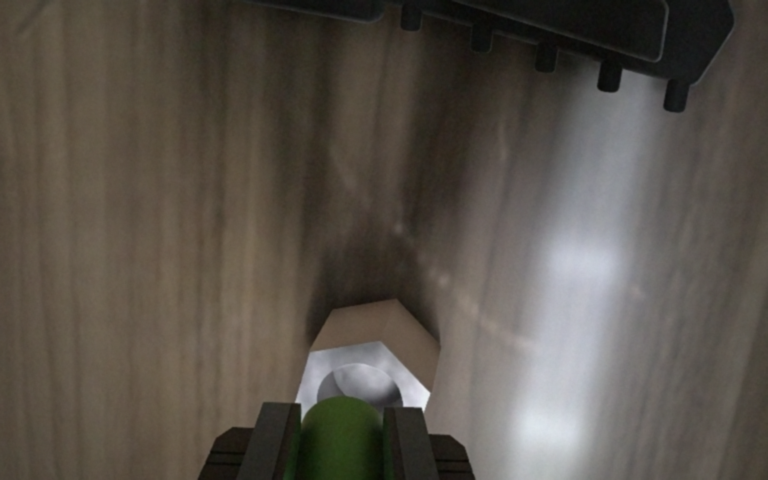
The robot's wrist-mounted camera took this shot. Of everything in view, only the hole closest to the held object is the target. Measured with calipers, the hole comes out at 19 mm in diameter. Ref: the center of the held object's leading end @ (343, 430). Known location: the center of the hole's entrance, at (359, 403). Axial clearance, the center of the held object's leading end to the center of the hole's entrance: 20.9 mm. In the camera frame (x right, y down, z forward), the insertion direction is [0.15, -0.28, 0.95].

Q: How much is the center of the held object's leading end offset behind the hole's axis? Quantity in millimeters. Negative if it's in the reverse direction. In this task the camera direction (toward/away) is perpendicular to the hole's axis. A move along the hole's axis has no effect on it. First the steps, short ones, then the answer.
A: Leading end at (343, 430), hole at (359, 403)
Gap along the axis ≈ 20.9 mm
Pushed straight in, it lands at (361, 381)
Its miss has a component of 21.0 px toward the viewer
Scale that way ≈ 4.15 px/mm
Offset = 21.0 / 4.15 = 5.1 mm
So: -5.1
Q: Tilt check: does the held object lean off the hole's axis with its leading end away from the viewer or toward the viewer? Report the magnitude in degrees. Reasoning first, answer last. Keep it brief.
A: Leading end at (343, 430)
10 mm back along its center line: (341, 464)
If it were straight, that would be at (332, 458)
The difference has a component of 3.6 px away from the viewer
At about 4.82 px/mm, that's 3.6 / 4.82 = 0.7 mm
Its tail end leans asin(0.7 / 10) = 4° that way, so its leading end points toward the viewer
So: toward, 4°
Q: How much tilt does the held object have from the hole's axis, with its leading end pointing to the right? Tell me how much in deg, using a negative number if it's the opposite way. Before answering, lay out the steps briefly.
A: Leading end at (343, 430)
10 mm back along its center line: (341, 464)
If it were straight, that would be at (332, 458)
The difference has a component of 10.7 px to the right
At about 5.58 px/mm, that's 10.7 / 5.58 = 1.9 mm
Its tail end leans asin(1.9 / 10) = 11° that way, so its leading end points to the left
So: -11
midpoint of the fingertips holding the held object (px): (340, 471)
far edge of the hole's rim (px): (346, 439)
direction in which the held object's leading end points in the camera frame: [-0.01, -0.41, 0.91]
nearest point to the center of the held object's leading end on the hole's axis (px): (340, 454)
